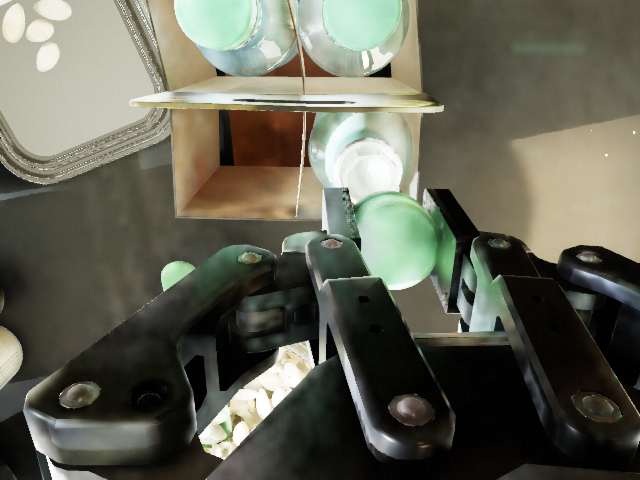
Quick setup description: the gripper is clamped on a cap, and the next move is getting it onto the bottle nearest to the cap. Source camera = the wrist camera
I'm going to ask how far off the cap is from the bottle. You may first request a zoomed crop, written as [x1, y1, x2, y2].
[240, 110, 440, 310]
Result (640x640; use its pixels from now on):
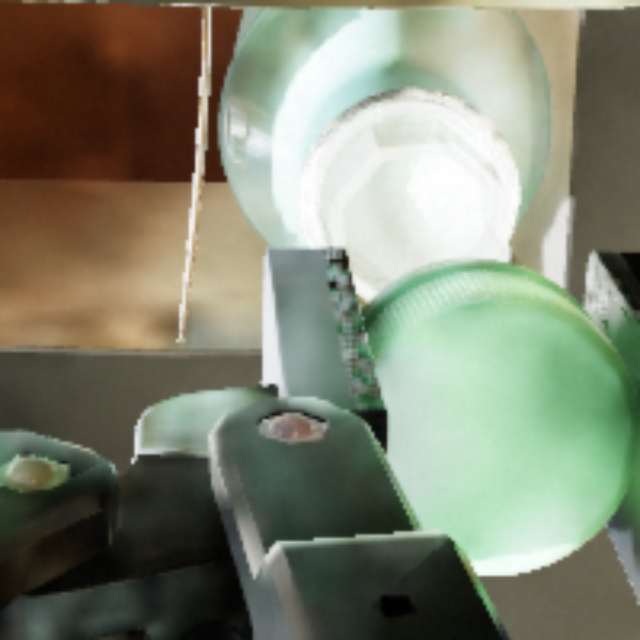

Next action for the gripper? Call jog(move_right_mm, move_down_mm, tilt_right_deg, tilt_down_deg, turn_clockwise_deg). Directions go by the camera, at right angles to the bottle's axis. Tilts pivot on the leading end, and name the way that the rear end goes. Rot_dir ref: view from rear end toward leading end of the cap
jog(-2.1, -7.4, -4, 3, 0)
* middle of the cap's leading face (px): (463, 384)
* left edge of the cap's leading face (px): (332, 386)
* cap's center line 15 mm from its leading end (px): (491, 429)
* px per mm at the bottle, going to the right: 9.1
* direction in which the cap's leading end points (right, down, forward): [-0.05, -0.28, 0.96]
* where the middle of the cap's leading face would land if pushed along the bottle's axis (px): (436, 297)
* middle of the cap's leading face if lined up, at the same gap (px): (444, 309)
